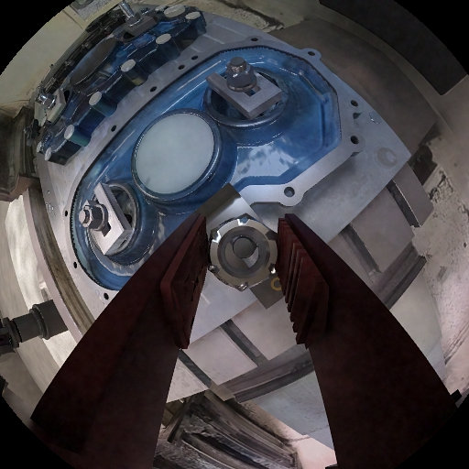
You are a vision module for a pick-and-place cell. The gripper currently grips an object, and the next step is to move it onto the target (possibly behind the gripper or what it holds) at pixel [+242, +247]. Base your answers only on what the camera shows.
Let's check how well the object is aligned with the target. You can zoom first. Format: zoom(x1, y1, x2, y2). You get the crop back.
zoom(190, 210, 300, 320)
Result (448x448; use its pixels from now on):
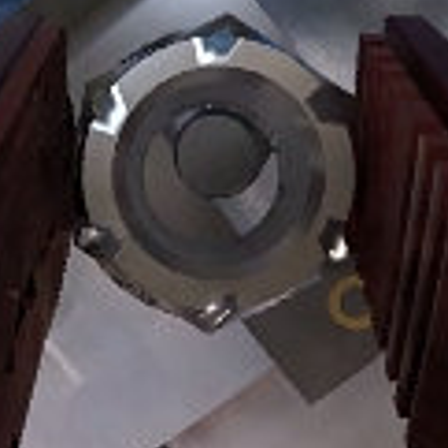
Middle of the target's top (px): (215, 155)
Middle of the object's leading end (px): (211, 174)
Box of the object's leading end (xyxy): [70, 33, 350, 316]
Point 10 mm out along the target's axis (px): (207, 160)
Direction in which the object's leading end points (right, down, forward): [0.01, 0.10, 1.00]
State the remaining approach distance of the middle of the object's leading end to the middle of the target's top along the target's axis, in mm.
Unclear when looking along the axis: roughly 25 to 38 mm. A side view would settle it.
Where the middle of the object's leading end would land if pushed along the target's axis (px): (239, 150)
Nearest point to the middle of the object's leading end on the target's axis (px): (177, 180)
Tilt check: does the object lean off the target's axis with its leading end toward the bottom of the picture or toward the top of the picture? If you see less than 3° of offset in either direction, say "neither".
Down
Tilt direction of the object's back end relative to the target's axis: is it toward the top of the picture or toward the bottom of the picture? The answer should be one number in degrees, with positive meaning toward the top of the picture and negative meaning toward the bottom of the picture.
6.3
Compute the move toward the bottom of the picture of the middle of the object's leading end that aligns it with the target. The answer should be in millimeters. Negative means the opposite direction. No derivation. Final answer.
0.7
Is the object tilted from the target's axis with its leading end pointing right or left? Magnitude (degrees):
Left, 8.6°
